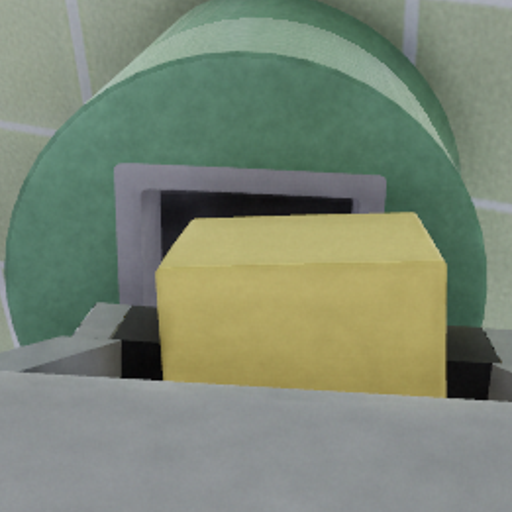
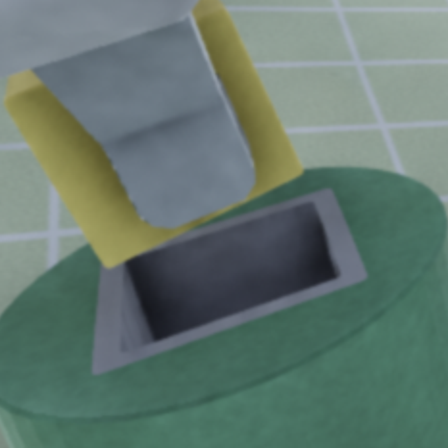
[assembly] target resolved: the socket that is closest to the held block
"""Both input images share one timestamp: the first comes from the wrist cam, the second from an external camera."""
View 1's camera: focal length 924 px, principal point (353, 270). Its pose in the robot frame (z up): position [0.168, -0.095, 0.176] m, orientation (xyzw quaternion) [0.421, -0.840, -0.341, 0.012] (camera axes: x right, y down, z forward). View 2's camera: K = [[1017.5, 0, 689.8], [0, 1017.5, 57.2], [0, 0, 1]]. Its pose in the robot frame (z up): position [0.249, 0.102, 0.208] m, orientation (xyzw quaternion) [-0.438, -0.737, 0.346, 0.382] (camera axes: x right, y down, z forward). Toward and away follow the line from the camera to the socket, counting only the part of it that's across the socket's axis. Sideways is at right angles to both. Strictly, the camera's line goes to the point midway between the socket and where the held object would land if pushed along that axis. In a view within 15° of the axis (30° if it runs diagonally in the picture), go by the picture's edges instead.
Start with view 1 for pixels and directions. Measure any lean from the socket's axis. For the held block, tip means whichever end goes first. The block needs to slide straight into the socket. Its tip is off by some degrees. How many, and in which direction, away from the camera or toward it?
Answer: 9 degrees, away from the camera.
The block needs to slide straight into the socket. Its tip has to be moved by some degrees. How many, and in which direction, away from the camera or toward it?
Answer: 9 degrees, toward the camera.
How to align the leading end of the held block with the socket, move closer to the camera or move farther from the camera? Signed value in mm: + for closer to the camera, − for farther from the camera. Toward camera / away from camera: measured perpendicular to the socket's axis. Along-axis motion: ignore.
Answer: -1
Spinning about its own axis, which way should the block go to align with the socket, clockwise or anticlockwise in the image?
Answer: It should go clockwise.
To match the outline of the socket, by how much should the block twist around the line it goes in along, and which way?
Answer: Clockwise, 4°.
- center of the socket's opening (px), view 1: (249, 296)
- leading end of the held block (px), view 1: (307, 325)
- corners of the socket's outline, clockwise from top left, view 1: (140, 188), (360, 198), (347, 393), (145, 386)
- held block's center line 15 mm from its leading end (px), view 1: (309, 355)
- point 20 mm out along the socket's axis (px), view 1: (240, 349)
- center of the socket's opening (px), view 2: (228, 268)
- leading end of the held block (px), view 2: (199, 188)
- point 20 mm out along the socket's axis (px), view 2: (195, 172)
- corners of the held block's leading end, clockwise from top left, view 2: (100, 202), (274, 121), (306, 174), (106, 272)
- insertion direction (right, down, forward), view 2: [0.13, 0.92, 0.36]
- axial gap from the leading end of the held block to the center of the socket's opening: 13 mm
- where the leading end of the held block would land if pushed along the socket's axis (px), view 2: (219, 247)
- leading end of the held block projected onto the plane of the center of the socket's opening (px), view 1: (307, 292)
